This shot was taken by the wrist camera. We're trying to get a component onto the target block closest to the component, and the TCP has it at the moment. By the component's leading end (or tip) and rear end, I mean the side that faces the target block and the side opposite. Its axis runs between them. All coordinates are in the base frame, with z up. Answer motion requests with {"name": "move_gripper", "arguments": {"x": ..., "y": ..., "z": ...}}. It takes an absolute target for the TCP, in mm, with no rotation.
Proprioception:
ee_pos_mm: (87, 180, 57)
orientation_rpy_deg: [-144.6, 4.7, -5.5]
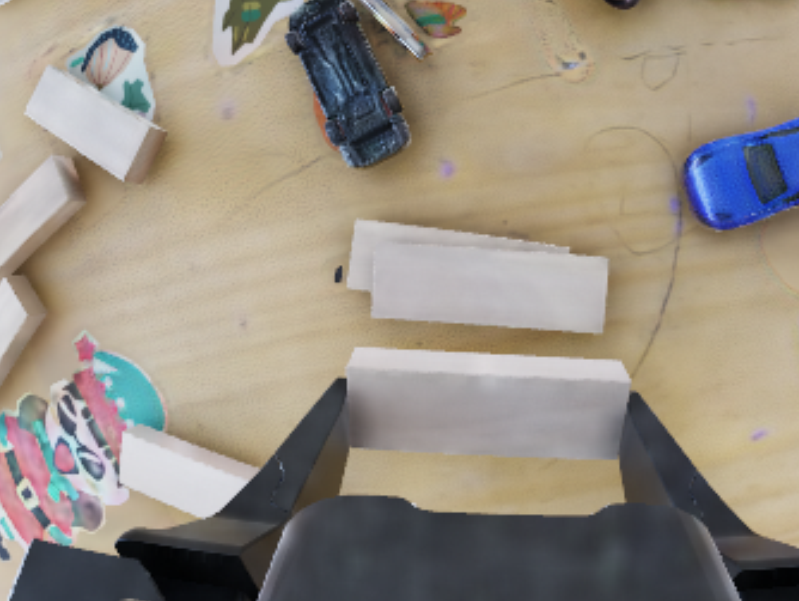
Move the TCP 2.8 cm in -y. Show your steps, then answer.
Now at (87, 180, 57)
Move by (0, -28, 0)
x: 87 + 0 = 87
y: 180 - 28 = 152
z: 57 + 0 = 57
Final answer: {"name": "move_gripper", "arguments": {"x": 87, "y": 152, "z": 57}}
